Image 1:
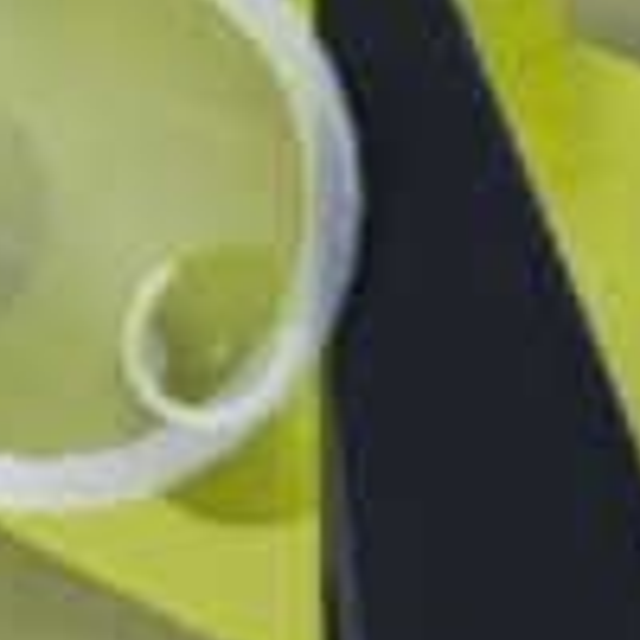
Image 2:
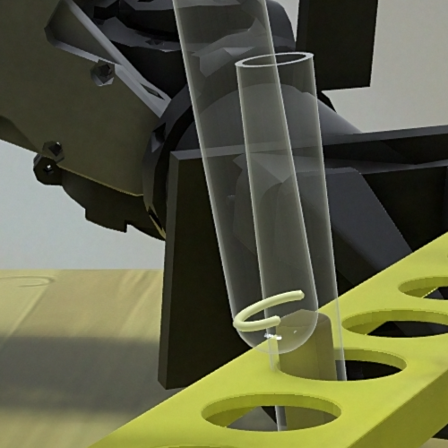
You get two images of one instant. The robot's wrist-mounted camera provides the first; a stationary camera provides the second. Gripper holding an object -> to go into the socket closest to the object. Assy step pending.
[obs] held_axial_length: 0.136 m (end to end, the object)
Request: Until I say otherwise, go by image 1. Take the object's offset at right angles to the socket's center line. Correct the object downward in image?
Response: Yes

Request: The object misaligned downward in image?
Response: No

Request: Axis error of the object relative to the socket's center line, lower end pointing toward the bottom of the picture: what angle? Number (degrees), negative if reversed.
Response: -10

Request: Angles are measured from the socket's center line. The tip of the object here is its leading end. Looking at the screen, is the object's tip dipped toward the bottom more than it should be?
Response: No

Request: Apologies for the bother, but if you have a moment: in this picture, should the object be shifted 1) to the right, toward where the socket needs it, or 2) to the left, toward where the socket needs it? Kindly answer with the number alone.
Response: 1
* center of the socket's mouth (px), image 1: (257,383)
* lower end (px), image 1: (217,334)
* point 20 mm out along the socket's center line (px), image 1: (218,334)
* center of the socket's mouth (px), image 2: (271,411)
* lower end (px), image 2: (282,350)
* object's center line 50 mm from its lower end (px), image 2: (229,56)
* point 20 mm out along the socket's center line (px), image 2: (270,292)
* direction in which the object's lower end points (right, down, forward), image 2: [0.19, 0.91, 0.36]
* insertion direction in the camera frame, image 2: [0.02, 0.97, 0.24]
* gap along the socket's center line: 10 mm
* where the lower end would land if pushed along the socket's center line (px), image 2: (282,408)
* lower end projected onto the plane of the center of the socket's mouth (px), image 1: (236,359)
